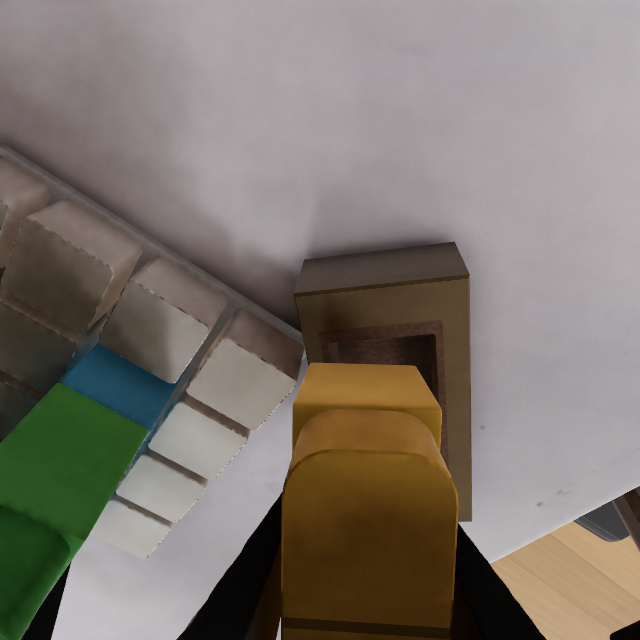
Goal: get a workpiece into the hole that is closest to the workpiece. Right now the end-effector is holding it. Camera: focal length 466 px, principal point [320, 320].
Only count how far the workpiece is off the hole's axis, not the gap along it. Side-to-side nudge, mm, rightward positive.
9 mm
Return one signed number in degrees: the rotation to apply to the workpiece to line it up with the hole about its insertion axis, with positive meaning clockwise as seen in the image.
-8
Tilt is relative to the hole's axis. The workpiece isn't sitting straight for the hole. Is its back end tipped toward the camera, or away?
Toward
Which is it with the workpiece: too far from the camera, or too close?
Too close to the camera, 2 mm.
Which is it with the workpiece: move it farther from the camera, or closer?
Move it farther from the camera, 2 mm.
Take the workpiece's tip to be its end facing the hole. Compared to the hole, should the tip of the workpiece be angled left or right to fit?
Right.
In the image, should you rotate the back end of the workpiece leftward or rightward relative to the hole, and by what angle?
Leftward, 3°
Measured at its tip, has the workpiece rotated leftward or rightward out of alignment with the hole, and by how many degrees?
Leftward, 3°
